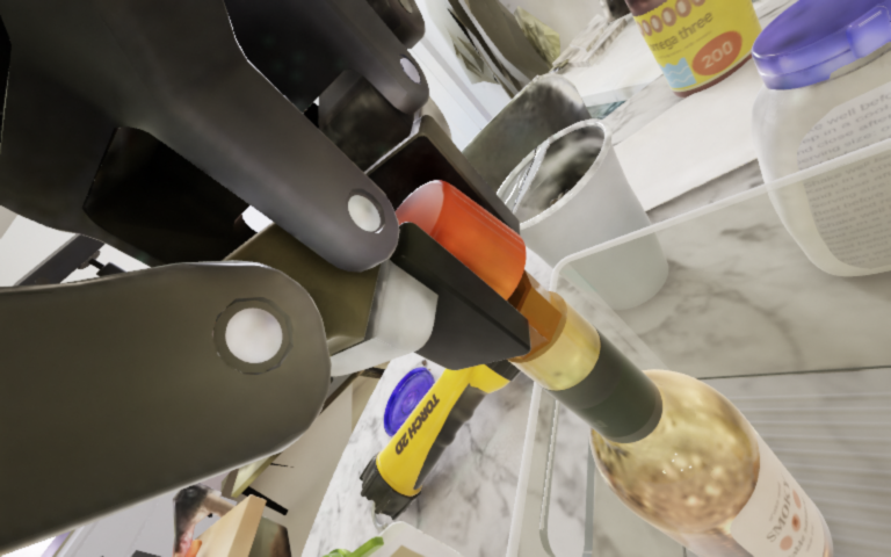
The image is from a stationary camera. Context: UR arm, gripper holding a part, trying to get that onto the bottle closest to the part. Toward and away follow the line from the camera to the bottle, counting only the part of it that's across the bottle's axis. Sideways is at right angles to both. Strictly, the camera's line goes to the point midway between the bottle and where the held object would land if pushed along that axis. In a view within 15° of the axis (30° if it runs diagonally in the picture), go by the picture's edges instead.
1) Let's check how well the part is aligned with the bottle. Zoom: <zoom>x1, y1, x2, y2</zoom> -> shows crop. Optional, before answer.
<zoom>400, 150, 630, 380</zoom>
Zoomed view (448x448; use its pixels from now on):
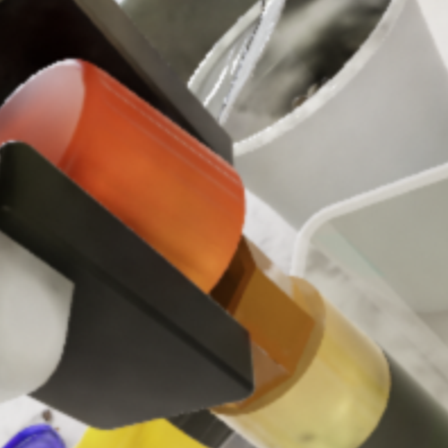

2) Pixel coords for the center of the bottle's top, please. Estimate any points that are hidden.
(191, 293)

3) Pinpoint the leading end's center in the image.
(162, 244)

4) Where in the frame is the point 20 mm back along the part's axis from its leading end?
(33, 147)

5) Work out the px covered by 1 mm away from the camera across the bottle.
4.6

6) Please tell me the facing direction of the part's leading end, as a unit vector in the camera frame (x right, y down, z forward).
[0.70, 0.48, 0.53]

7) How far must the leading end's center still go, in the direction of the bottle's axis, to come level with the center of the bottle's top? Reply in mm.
7.4 mm

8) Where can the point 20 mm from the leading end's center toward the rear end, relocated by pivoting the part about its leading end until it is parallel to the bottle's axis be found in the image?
(34, 130)

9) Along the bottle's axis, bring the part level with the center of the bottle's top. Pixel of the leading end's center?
(203, 280)

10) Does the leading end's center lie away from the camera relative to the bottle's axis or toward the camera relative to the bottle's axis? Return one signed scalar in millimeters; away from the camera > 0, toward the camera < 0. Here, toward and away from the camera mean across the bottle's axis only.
-0.2

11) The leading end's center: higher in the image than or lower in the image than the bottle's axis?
Higher

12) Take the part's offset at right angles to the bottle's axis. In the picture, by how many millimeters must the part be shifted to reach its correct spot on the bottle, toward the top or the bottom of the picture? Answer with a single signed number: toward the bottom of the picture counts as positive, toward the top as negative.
+2.1 mm

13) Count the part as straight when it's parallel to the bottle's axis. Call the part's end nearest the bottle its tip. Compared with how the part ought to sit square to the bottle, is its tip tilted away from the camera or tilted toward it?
Away from the camera

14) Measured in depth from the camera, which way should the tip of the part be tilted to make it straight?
Toward the camera

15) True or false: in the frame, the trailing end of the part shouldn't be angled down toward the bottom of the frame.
True

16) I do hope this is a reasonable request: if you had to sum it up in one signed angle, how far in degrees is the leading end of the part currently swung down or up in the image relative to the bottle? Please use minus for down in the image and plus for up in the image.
+4°

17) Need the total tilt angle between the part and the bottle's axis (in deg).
9°
